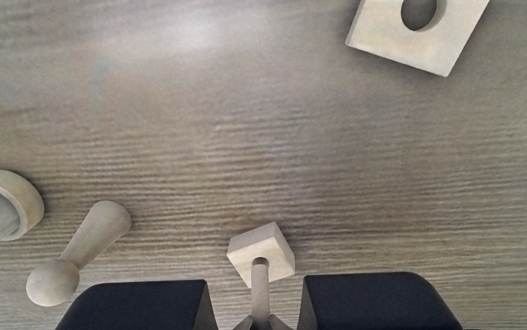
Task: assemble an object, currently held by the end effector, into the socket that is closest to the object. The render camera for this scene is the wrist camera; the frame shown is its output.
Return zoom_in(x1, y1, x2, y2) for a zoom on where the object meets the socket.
zoom_in(190, 180, 340, 330)
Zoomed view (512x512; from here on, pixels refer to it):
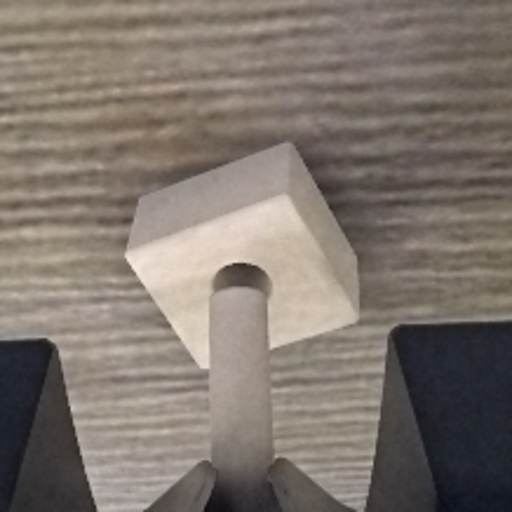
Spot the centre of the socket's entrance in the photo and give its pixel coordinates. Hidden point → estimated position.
[242, 288]
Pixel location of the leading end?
[237, 295]
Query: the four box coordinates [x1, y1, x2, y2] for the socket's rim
[212, 265, 271, 310]
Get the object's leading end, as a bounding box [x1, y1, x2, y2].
[208, 285, 267, 305]
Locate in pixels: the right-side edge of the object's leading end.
[267, 295]
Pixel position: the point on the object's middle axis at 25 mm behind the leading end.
[241, 477]
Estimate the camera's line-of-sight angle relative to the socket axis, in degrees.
43 degrees
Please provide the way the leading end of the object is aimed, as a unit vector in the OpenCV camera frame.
[-0.03, -0.79, 0.62]
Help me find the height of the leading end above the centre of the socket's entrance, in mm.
11.7 mm
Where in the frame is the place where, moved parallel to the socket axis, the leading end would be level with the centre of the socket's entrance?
[243, 243]
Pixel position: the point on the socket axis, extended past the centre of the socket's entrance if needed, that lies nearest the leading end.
[237, 341]
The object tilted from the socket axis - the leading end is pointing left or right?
left
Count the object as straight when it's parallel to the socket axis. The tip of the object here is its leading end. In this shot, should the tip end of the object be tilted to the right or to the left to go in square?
It should be tilted to the right.
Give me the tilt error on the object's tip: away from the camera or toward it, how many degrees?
Toward the camera, 26°
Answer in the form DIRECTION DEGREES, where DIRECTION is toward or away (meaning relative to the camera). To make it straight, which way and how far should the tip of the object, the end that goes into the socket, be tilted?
away 26
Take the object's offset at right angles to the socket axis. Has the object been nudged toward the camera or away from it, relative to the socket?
Toward it
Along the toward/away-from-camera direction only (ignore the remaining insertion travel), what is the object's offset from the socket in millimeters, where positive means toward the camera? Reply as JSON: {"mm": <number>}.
{"mm": 9.3}
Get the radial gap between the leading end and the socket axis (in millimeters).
9.3 mm
